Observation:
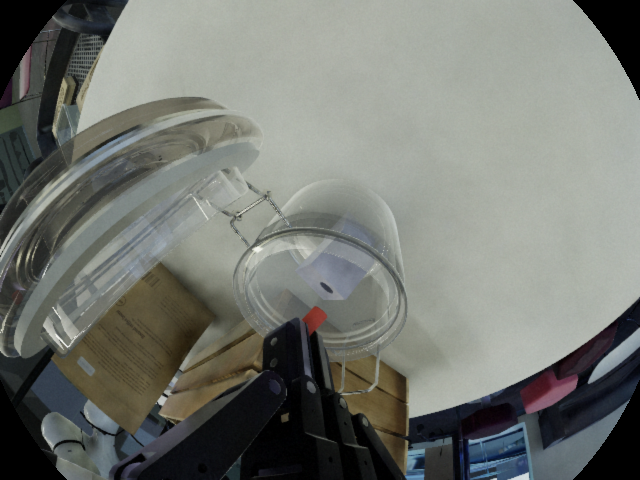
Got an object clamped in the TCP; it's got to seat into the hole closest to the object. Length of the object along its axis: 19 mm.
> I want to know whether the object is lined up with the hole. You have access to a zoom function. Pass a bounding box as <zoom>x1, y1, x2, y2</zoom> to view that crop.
<zoom>280, 250, 380, 350</zoom>
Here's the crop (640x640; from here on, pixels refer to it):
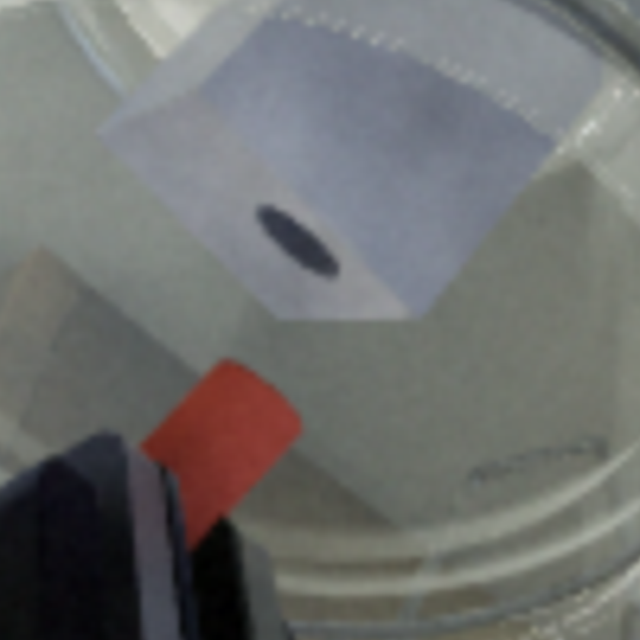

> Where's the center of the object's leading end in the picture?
(264, 392)

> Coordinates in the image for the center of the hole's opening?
(297, 242)

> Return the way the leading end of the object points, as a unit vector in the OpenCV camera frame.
[0.64, -0.65, 0.42]

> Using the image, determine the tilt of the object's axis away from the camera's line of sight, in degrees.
78

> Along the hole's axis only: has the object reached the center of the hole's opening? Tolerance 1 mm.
no

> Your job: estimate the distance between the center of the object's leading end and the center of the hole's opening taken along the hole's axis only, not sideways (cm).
1.6

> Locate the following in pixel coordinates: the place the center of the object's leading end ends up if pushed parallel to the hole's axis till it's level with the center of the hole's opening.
(374, 261)

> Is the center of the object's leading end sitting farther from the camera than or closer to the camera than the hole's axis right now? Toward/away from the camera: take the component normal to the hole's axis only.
closer

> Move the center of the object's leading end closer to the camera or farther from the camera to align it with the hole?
farther

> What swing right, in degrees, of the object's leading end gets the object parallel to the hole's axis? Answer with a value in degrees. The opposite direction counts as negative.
0
